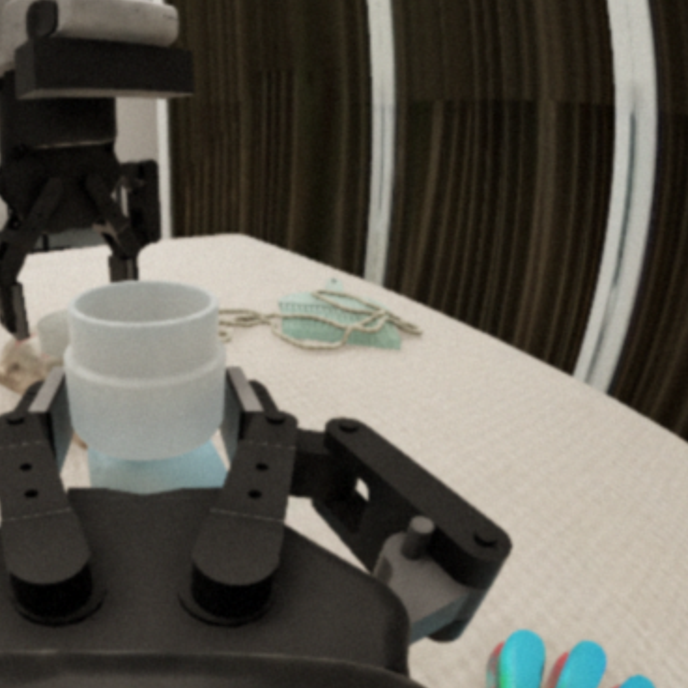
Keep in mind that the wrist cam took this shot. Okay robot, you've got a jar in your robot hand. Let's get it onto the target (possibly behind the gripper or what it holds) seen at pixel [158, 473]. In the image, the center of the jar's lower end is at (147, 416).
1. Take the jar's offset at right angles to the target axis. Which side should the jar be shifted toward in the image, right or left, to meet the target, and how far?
Right, 2.7 mm
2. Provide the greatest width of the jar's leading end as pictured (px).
149
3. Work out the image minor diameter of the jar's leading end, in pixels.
80
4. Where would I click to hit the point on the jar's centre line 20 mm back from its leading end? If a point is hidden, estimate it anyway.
(145, 362)
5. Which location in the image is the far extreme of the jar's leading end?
(145, 382)
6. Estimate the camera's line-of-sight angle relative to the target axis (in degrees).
50
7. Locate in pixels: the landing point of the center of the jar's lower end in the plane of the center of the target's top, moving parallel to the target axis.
(151, 479)
